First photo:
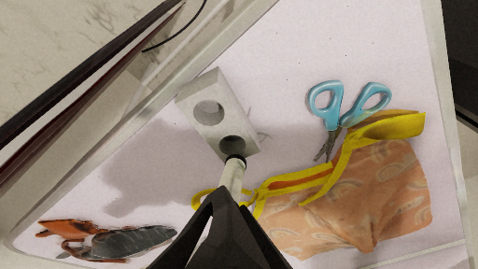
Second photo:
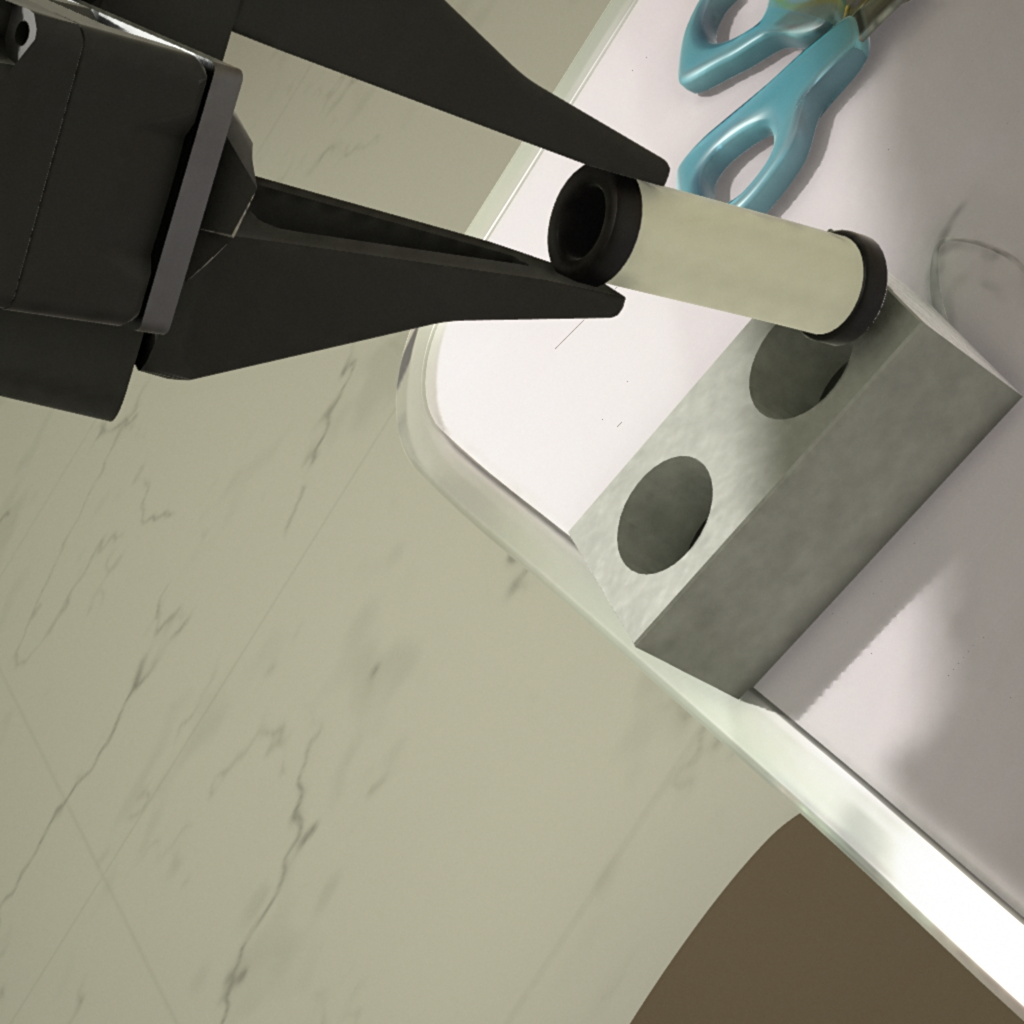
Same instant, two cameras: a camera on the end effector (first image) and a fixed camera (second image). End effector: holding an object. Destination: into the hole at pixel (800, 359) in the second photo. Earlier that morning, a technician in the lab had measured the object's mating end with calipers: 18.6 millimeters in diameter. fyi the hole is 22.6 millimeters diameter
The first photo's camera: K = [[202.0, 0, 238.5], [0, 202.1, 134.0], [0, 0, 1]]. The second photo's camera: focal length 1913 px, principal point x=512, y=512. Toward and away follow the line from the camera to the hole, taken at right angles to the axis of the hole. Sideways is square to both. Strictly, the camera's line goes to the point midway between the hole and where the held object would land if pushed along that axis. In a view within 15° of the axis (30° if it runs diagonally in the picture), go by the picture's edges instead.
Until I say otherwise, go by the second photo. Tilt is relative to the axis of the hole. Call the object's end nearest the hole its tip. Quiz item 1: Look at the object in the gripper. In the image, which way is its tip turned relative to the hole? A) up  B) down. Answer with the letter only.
A
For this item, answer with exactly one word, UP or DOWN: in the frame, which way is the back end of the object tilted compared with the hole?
DOWN
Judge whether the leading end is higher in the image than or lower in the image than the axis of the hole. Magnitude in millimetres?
13.8 mm higher
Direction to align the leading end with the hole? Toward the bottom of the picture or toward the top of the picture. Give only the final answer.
Down
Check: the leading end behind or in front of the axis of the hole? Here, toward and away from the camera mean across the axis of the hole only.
In front
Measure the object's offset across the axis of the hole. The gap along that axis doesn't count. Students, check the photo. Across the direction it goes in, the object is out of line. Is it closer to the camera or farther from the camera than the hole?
Closer
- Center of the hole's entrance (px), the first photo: x=232, y=145
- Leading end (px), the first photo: x=236, y=162
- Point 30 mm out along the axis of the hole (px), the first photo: x=233, y=174
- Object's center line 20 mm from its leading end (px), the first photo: x=232, y=178
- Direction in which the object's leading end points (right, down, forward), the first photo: [0.12, -0.48, 0.87]
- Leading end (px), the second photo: x=849, y=290
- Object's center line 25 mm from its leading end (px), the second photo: x=733, y=256
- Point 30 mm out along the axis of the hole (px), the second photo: x=681, y=278
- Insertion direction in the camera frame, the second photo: [0.72, 0.39, 0.57]
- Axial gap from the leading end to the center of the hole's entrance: 5.4 mm
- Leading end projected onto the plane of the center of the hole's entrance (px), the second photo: x=869, y=305
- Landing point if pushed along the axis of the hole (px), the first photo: x=235, y=158
